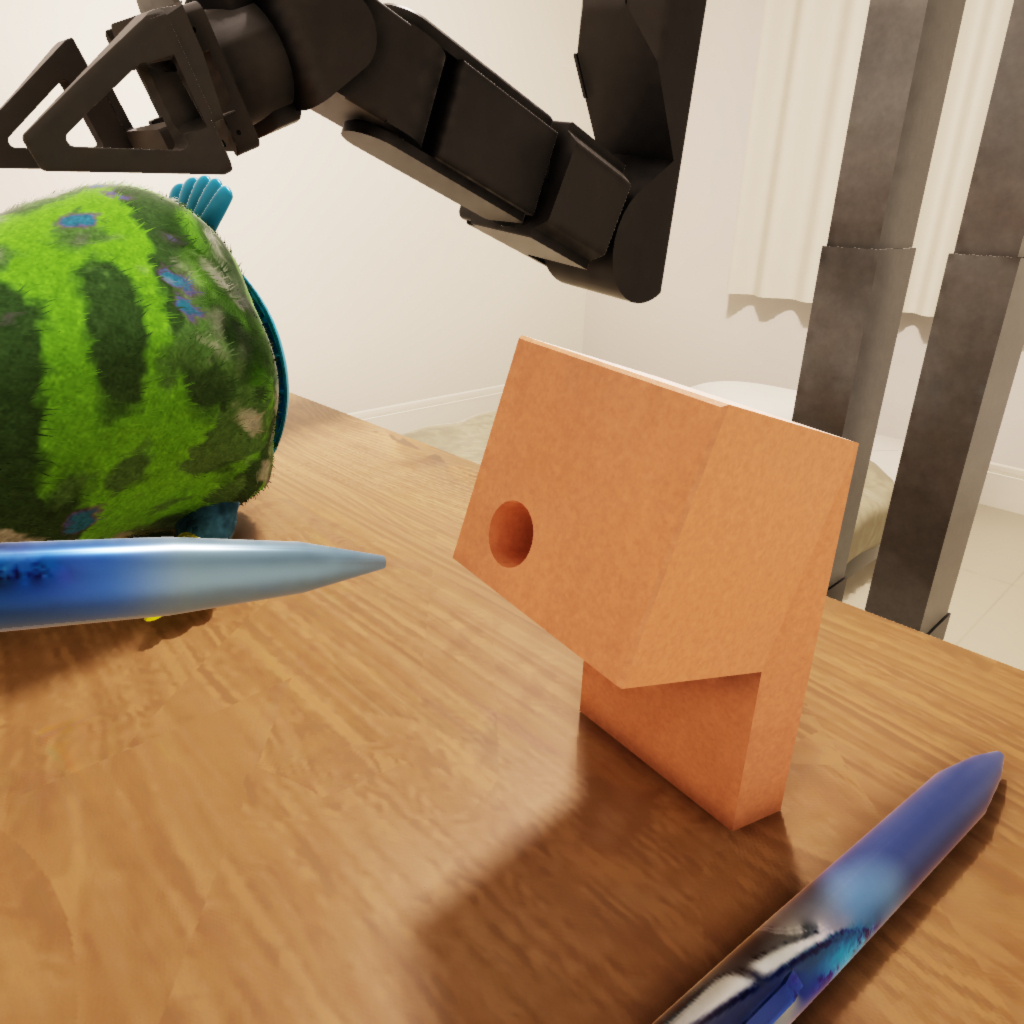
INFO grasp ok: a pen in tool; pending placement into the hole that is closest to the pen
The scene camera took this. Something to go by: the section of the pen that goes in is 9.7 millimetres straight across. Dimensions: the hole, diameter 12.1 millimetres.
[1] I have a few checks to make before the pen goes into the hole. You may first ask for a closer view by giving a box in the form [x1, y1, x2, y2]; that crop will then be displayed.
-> [200, 310, 790, 900]
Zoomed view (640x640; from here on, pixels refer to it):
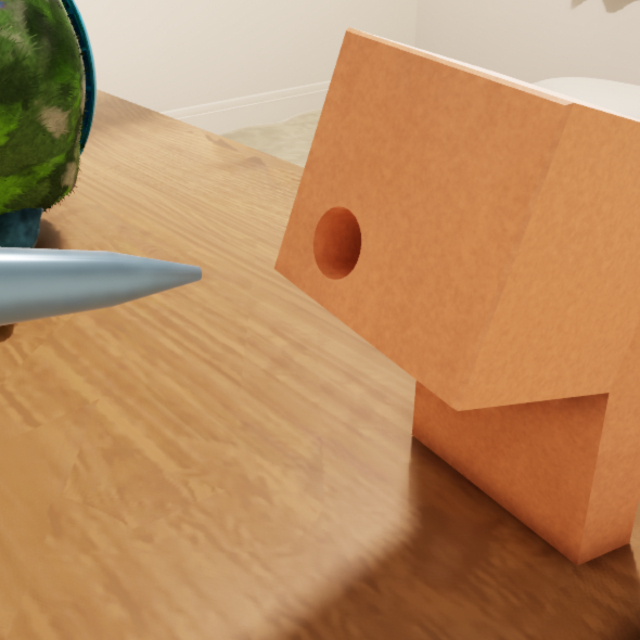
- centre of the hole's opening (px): [336, 243]
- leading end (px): [198, 273]
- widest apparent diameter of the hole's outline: 74 px
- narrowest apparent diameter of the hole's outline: 48 px
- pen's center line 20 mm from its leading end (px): [53, 283]
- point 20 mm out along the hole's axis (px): [235, 235]
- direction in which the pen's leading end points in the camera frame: [0.78, -0.02, 0.63]
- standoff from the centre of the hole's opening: 29.0 mm
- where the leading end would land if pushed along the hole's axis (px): [354, 278]
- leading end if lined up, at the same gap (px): [183, 231]
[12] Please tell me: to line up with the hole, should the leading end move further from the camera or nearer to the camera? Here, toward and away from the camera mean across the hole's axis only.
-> further
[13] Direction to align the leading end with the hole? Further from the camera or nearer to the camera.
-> further
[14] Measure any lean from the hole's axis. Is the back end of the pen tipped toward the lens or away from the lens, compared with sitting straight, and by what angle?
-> Away from the lens, 2°
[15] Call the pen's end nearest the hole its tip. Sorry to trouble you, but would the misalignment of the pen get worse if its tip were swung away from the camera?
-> No
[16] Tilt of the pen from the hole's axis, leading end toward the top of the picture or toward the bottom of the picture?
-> up
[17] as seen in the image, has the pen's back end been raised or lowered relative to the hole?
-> it's been lowered.
